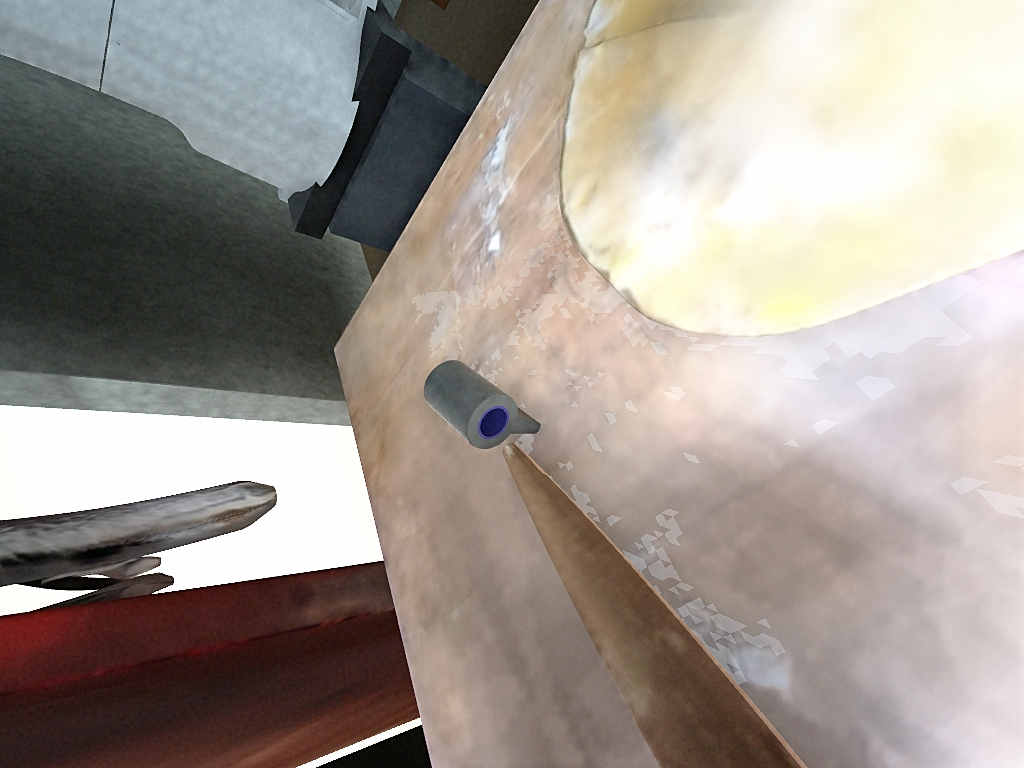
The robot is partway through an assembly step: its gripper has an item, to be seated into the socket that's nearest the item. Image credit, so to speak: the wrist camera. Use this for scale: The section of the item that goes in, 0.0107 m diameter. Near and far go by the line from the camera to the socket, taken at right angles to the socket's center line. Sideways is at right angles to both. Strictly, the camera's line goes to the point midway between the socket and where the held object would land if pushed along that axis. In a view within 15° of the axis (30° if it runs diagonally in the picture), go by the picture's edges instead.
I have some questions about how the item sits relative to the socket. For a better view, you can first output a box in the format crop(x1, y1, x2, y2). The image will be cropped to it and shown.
crop(420, 390, 570, 540)
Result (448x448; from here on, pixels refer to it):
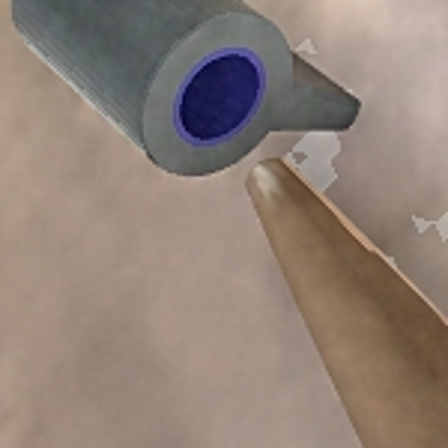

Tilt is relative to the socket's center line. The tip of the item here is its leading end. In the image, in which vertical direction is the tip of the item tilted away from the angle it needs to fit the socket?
Up

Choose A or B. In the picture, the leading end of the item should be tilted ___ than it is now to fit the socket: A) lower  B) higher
A

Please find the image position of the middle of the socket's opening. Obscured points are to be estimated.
(220, 97)

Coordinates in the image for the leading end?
(264, 170)

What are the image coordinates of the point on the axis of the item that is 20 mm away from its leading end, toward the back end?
(340, 281)

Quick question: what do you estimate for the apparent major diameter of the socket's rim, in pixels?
95

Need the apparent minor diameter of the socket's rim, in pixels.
66

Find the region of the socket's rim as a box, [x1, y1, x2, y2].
[180, 54, 258, 139]

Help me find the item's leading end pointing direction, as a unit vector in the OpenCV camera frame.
[-0.45, -0.55, 0.70]

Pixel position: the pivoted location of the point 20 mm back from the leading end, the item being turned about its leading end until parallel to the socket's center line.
(363, 255)

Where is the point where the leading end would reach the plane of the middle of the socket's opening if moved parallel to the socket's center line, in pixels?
(211, 125)
